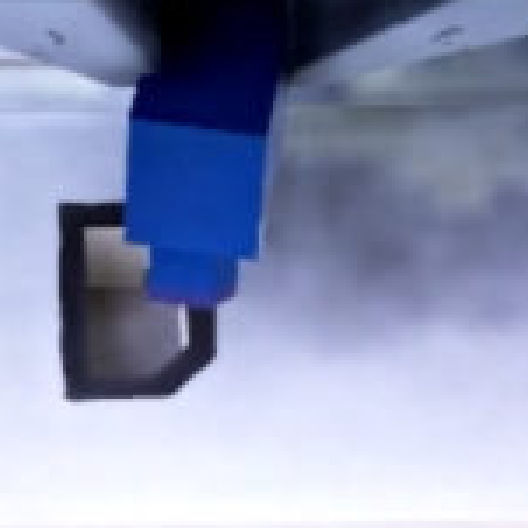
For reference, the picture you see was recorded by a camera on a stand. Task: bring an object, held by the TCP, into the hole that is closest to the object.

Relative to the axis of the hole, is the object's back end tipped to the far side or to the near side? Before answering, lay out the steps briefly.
Lower end at (204, 241)
20 mm back along its center line: (212, 92)
If it were straight, that would be at (213, 115)
The difference has a component of 24.0 px to the far side
At about 8.89 px/mm, that's 24.0 / 8.89 = 2.7 mm
Its back end leans asin(2.7 / 20) = 8° that way, so its lower end points to the near side
Final answer: far side
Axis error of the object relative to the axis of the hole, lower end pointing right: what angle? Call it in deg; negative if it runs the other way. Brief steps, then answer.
Lower end at (204, 241)
20 mm back along its center line: (212, 92)
If it were straight, that would be at (213, 115)
The difference has a component of 2.2 px left
At about 11.1 px/mm, that's 2.2 / 11.1 = 0.2 mm
Its back end leans asin(0.2 / 20) = 1° that way, so its lower end points right
Final answer: 1
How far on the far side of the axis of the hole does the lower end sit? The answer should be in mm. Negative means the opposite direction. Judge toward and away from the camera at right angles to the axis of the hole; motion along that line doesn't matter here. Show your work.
Lower end at (204, 241), hole at (136, 298)
Gap along the axis ≈ 17.9 mm
Pushed straight in, it lands at (196, 344)
Its miss has a component of 42.1 px to the near side
Scale that way ≈ 8.37 px/mm
Offset = 42.1 / 8.37 = 5.0 mm
Final answer: -5.0
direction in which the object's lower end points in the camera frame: [-0.04, 0.64, 0.77]
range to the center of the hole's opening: 33.8 cm
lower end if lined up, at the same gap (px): (141, 194)
